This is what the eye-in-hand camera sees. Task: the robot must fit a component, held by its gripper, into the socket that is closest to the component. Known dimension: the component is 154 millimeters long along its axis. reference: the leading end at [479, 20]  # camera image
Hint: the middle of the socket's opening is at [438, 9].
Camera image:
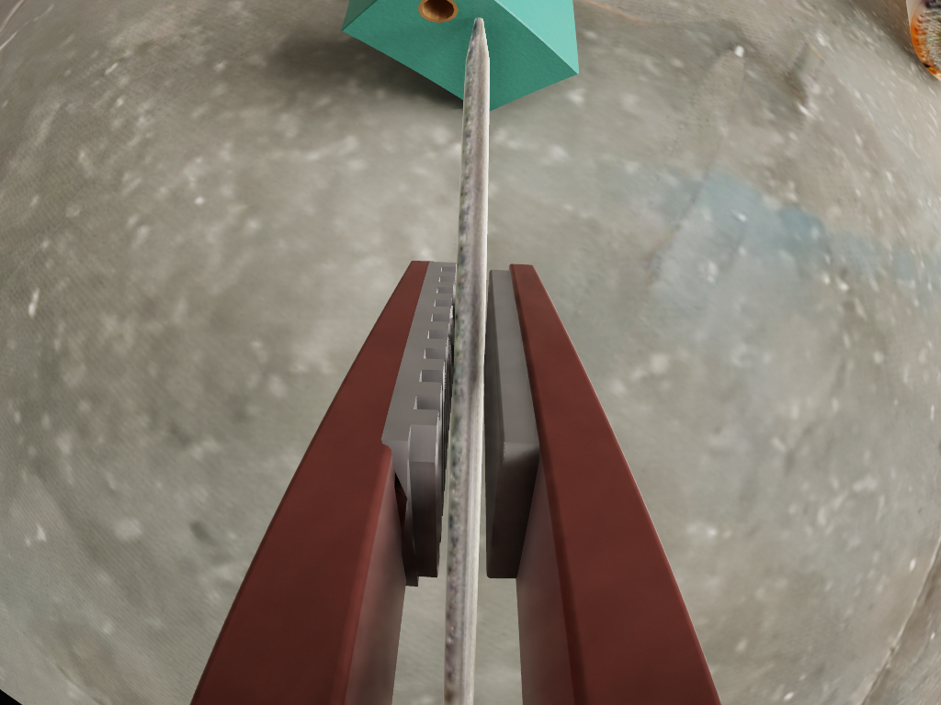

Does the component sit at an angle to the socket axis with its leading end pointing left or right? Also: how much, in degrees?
1.2 degrees left

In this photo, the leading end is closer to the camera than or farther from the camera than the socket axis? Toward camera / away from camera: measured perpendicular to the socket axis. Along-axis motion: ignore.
Farther

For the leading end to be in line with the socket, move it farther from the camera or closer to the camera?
Closer
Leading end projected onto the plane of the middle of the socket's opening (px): [479, 16]
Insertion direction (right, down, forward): [0.05, -0.99, 0.11]
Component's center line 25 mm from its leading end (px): [476, 98]

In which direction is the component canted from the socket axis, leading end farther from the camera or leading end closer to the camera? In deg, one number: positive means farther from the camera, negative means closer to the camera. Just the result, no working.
2.0

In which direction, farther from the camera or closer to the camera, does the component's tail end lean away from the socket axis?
Closer
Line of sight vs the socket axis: 42.6 degrees
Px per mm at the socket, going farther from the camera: 2.9
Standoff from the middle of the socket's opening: 1 mm
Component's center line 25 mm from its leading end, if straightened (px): [473, 100]
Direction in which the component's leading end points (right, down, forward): [0.03, -0.99, 0.14]
